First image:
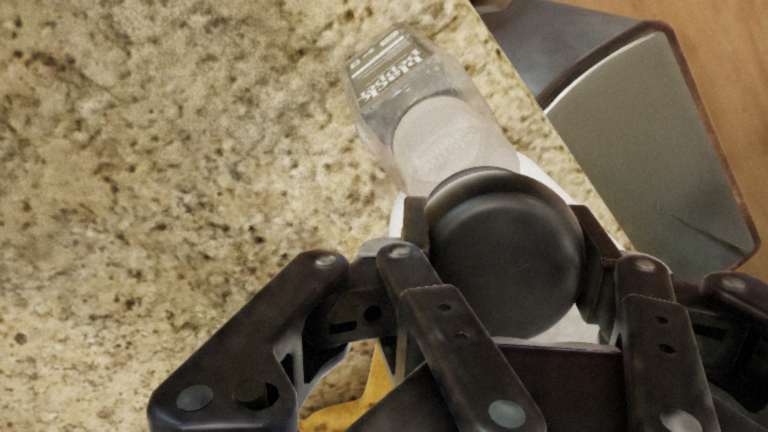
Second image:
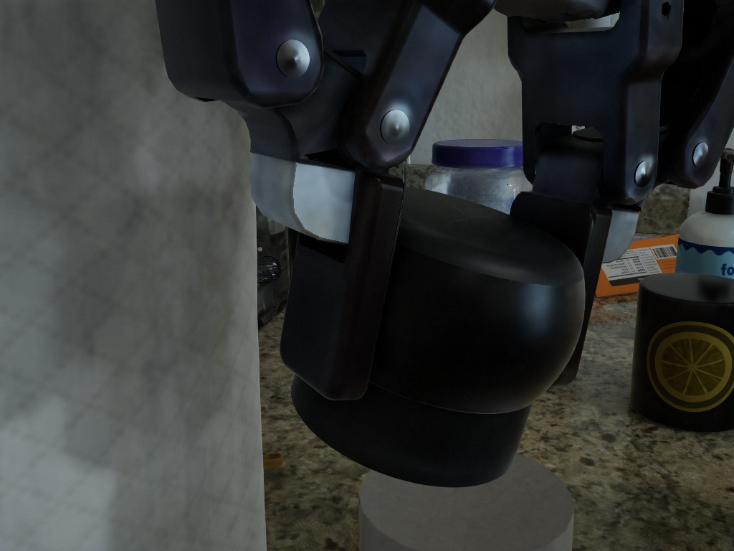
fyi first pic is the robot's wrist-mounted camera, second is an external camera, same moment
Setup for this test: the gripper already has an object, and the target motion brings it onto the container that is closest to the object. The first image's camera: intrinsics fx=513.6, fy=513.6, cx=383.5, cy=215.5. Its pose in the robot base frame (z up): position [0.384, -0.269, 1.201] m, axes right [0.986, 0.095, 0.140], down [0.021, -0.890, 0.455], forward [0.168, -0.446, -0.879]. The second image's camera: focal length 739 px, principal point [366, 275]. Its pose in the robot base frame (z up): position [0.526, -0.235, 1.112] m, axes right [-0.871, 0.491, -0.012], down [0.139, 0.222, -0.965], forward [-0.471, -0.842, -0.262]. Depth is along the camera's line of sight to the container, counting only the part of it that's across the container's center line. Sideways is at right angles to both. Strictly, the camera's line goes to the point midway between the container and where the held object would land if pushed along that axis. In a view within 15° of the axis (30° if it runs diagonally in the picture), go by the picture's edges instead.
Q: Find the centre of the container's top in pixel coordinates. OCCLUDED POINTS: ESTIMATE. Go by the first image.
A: [465, 180]
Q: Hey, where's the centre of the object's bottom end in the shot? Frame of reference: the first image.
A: [483, 230]
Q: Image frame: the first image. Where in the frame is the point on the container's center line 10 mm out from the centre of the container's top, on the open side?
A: [473, 191]
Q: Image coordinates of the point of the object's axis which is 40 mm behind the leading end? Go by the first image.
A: [501, 271]
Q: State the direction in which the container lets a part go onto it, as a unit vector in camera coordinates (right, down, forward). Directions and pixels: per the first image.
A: [-0.14, -0.45, 0.88]
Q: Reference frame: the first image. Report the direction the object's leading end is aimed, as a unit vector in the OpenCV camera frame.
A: [0.06, -0.26, 0.96]
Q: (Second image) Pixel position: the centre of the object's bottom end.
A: [403, 415]
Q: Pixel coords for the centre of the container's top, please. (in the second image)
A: [464, 493]
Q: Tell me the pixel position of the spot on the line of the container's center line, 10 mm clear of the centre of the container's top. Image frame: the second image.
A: [466, 447]
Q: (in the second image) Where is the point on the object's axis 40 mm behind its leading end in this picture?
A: [462, 234]
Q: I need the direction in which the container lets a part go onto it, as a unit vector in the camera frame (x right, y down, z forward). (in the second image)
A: [0.01, 0.97, 0.26]
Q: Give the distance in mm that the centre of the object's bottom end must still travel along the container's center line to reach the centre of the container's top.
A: 12 mm
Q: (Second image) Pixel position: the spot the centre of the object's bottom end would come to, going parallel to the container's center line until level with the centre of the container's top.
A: [403, 468]
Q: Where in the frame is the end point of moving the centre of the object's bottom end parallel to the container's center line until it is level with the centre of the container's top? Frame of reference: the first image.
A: [473, 215]
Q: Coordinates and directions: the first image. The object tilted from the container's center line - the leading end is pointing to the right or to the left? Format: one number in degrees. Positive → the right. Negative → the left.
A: 2
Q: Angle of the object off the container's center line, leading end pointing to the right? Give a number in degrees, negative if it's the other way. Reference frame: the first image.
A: 2
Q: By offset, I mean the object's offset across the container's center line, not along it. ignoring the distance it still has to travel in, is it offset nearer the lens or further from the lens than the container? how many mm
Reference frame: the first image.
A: further from the lens, 14 mm
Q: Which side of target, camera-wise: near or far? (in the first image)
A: Far.
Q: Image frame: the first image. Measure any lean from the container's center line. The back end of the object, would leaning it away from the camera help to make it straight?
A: Yes
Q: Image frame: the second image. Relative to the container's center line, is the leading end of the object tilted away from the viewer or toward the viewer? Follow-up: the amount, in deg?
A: away, 2°
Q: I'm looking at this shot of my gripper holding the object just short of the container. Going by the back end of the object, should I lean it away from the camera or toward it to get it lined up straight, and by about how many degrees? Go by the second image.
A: Away from the camera, 2°
